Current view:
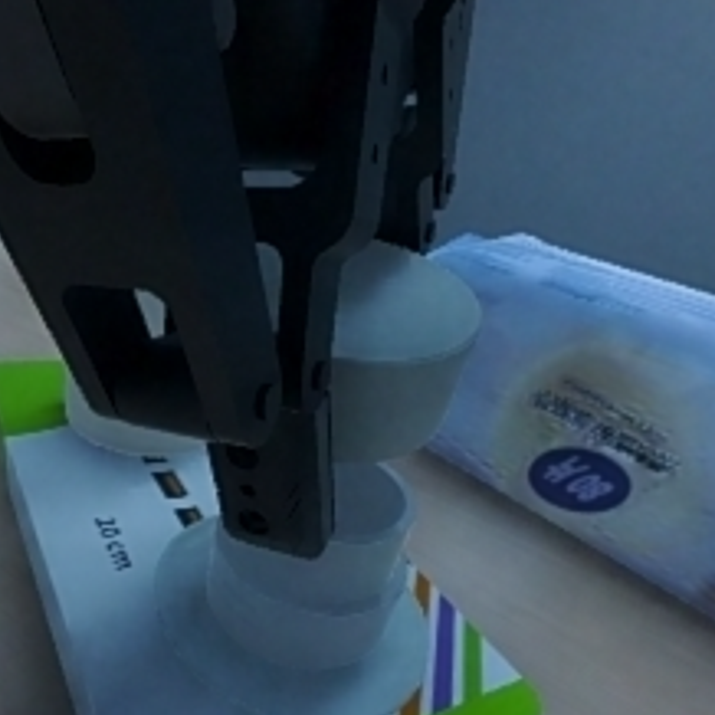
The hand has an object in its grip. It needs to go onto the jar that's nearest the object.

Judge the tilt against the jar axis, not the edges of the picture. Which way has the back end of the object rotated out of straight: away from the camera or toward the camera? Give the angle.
Toward the camera, 10.6°
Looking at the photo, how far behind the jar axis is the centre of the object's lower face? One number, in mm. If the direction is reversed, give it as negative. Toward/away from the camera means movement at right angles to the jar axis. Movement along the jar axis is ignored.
1.4
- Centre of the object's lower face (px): (327, 383)
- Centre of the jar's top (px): (329, 484)
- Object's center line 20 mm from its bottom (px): (345, 300)
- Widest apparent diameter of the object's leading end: 240 px
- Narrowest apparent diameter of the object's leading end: 137 px
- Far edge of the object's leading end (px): (343, 326)
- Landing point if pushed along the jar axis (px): (303, 474)
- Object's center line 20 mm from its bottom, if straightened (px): (349, 294)
